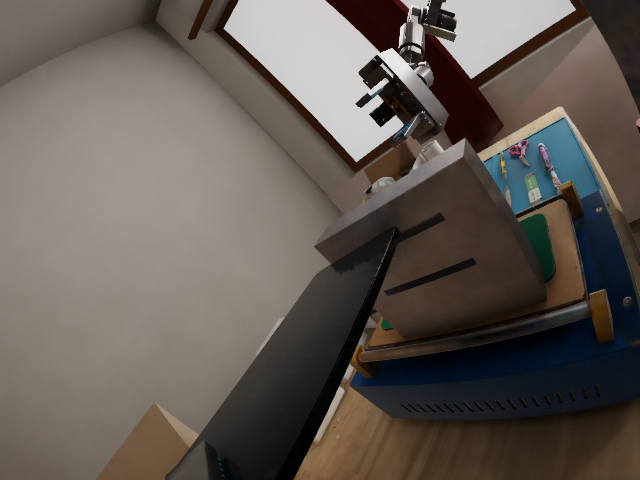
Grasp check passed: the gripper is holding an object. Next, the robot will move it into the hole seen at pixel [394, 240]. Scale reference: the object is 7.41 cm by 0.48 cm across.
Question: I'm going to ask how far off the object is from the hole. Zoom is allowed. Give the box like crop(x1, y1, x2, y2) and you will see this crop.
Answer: crop(210, 90, 570, 450)
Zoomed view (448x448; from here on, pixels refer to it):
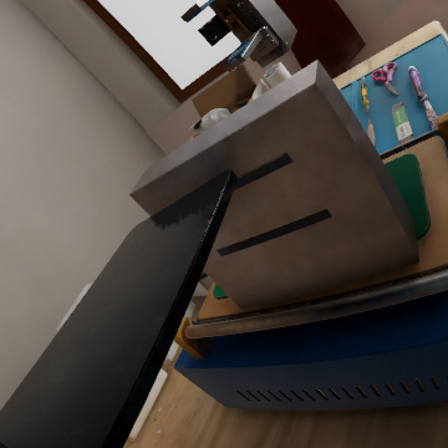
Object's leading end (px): (181, 202)
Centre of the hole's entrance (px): (229, 187)
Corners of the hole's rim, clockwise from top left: (176, 207), (286, 152), (293, 161), (182, 214)
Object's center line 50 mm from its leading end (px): (146, 262)
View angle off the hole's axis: 41°
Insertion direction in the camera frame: [0.43, -0.61, 0.67]
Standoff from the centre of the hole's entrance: 8.3 mm
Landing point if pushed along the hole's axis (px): (186, 192)
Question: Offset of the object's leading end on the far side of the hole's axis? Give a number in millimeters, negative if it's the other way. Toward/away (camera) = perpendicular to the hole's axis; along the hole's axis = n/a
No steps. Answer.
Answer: 17.3
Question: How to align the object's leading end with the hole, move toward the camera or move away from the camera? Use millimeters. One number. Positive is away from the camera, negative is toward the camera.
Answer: -17.3
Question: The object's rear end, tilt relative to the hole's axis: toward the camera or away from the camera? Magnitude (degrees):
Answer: Toward, 11°
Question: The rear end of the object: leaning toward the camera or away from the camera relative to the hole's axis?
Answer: Toward
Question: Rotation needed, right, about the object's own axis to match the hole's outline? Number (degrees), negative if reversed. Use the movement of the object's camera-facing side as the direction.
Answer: 1
